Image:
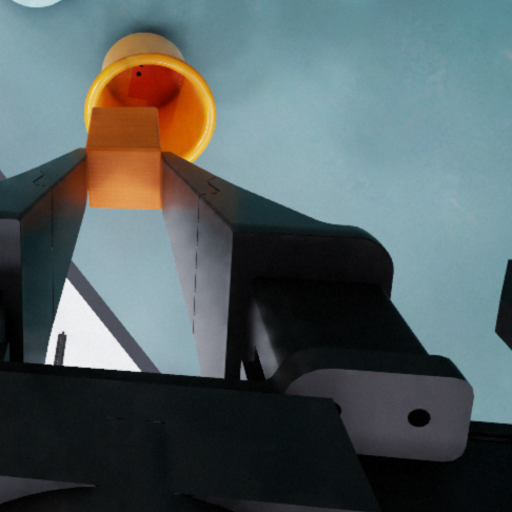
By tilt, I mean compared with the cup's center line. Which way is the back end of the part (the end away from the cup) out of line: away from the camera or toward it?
Away from the camera

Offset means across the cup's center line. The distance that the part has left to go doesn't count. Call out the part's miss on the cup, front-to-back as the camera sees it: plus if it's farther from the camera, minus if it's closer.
-5 mm

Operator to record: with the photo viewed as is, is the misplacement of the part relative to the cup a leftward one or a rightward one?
Leftward

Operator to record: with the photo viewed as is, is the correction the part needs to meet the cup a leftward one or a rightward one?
Rightward

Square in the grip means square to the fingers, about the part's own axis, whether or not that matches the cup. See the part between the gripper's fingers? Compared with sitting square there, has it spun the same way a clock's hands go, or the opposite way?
It has spun the opposite way to a clock's hands, by 3°.

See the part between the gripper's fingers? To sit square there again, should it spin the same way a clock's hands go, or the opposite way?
It should spin the same way as a clock's hands, by 3°.

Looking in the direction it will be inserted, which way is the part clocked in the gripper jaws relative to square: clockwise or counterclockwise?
Counterclockwise

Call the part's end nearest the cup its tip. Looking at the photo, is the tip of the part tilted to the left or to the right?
To the right.
